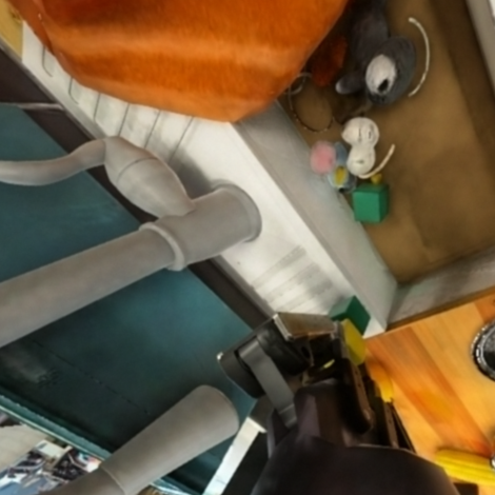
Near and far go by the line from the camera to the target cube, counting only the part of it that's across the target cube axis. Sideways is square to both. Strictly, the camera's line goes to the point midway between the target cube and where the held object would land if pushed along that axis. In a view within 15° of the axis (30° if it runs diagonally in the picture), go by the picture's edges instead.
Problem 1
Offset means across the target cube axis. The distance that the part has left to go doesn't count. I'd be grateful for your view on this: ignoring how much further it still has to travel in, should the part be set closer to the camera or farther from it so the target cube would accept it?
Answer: farther
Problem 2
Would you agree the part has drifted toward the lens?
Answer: Yes
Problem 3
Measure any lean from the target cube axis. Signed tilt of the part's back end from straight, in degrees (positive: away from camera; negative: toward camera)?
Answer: -14°
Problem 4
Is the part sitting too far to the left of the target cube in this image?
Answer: No
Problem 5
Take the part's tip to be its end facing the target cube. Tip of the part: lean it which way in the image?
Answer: Right
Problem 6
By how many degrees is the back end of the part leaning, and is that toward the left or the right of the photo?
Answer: 7°, toward the right.
